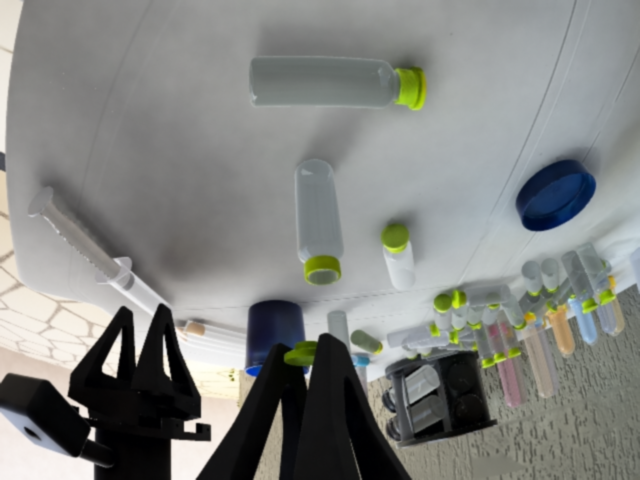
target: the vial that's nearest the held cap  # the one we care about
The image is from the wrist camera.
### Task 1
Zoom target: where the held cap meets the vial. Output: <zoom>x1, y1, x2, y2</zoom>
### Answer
<zoom>250, 230, 390, 370</zoom>
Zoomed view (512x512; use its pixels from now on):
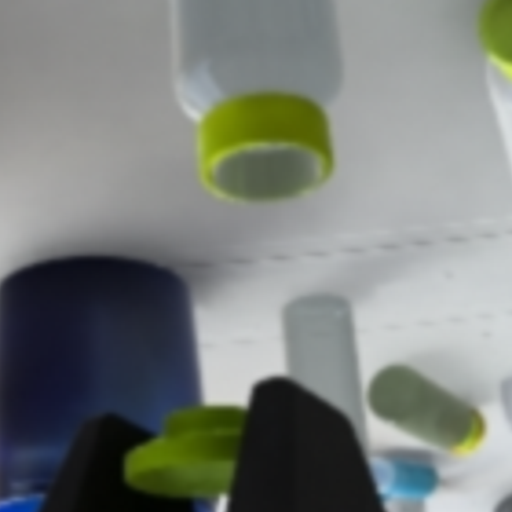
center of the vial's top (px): (267, 173)
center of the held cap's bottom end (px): (211, 417)
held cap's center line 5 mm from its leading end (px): (214, 465)
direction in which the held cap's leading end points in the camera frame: [-0.07, -0.84, 0.54]
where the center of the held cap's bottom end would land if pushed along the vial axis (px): (197, 194)
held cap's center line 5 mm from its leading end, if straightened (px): (215, 465)
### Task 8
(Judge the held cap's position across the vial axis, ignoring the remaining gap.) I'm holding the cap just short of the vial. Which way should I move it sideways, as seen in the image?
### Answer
Right.
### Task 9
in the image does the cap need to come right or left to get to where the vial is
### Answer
right
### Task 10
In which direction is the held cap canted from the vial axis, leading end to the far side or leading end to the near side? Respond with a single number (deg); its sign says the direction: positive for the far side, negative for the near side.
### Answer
-2
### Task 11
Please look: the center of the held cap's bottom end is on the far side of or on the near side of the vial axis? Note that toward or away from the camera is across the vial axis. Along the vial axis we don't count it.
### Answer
far side
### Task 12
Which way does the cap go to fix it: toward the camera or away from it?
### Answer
Toward the camera, 3.5 mm.
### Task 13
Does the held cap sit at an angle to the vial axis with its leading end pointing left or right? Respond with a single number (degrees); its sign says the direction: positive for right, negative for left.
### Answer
1
